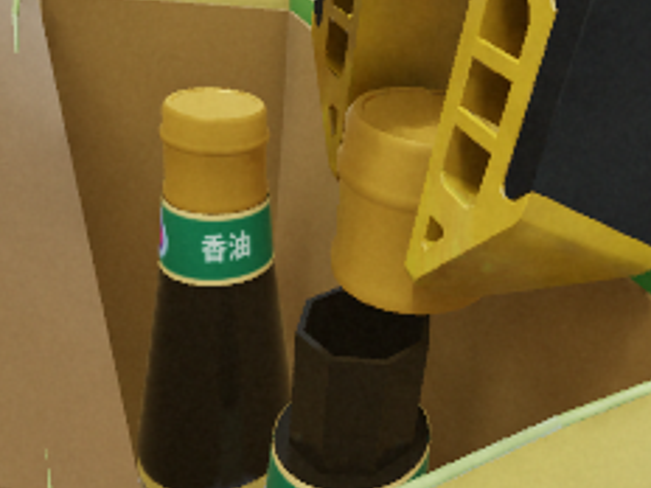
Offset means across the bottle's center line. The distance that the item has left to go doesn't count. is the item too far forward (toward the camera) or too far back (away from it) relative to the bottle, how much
too far back, 4 mm
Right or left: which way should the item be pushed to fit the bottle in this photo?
It should be pushed to the left.
